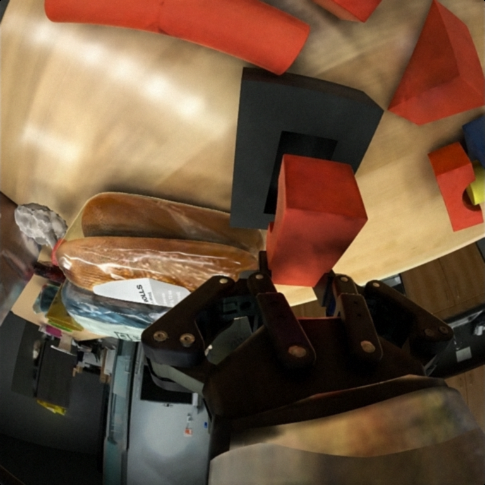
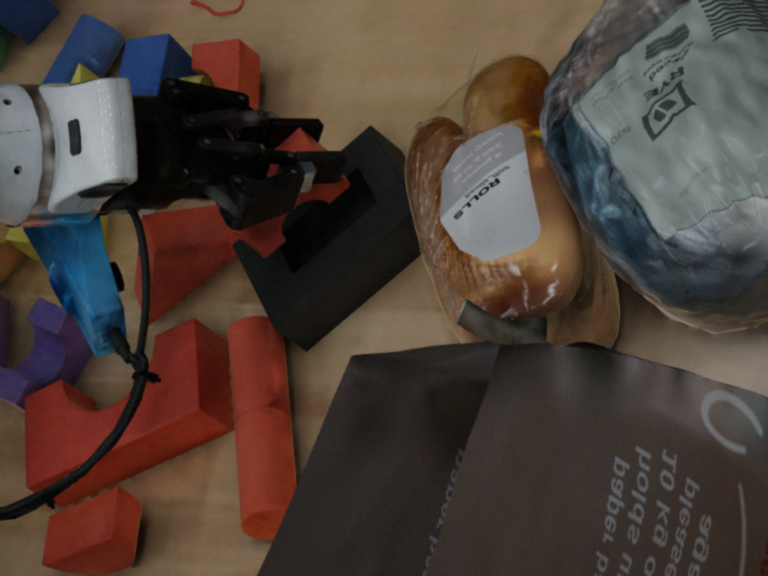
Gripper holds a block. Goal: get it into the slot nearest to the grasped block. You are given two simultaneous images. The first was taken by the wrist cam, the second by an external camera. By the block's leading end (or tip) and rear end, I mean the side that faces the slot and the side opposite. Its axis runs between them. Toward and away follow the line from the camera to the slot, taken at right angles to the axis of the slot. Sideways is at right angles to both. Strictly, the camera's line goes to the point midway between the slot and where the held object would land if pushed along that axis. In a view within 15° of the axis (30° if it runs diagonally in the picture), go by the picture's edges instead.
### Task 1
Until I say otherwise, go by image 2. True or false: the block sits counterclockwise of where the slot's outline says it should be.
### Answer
True.
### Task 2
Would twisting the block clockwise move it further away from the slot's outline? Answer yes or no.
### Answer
No
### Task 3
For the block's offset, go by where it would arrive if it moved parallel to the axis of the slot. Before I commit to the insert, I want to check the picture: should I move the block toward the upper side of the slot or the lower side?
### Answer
Move it toward the upper side in the picture.
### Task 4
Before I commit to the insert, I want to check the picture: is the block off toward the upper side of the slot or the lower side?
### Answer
It's off toward the lower side in the picture.
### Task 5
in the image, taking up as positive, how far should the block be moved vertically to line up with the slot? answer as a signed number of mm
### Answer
+3.3 mm
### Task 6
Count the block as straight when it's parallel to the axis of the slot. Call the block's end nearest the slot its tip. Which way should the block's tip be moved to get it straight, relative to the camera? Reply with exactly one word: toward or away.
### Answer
toward
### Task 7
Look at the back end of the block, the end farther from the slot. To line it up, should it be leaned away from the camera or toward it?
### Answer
Away
